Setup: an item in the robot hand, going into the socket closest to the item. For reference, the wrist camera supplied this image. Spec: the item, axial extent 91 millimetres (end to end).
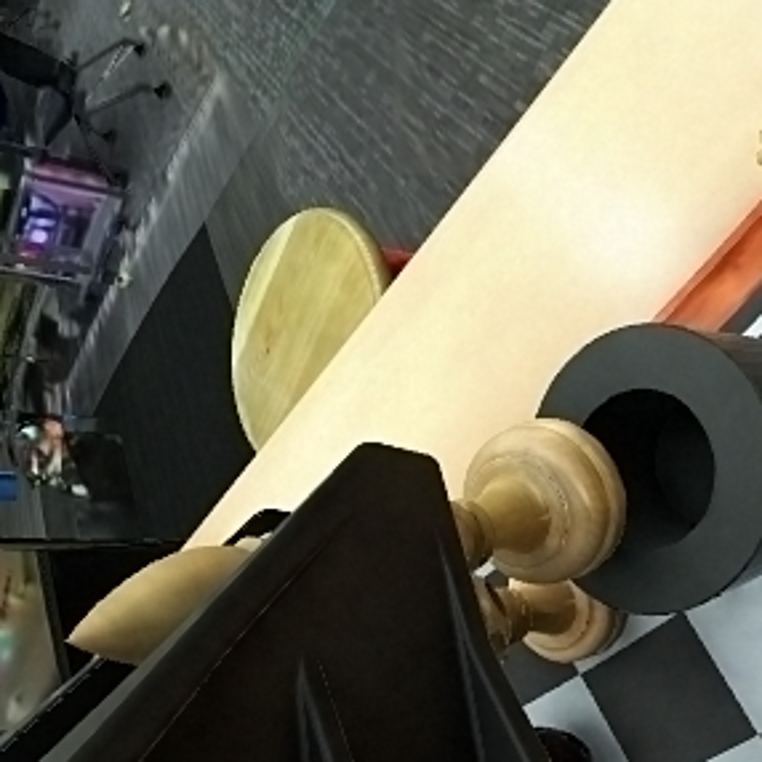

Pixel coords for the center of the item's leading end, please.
(555, 497)
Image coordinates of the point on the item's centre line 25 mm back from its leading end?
(467, 532)
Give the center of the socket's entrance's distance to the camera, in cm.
14.8 cm
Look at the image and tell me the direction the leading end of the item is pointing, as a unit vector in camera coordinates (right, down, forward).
[0.69, 0.06, 0.72]
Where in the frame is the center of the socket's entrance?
(639, 471)
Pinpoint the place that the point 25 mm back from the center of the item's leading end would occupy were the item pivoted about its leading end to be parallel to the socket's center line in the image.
(457, 509)
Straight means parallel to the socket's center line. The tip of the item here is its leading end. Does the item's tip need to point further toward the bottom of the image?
Yes
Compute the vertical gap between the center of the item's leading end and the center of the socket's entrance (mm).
13.3
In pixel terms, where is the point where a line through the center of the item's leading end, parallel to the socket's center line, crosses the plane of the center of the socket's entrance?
(597, 491)
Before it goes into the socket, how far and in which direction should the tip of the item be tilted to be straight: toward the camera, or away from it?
3° toward the camera
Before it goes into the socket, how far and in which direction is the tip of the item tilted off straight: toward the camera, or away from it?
3° away from the camera
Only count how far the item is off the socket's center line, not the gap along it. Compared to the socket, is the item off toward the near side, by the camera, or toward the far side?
Toward the far side, 10.2 mm.
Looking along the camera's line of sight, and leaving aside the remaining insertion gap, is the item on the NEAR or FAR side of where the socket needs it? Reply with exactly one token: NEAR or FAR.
FAR
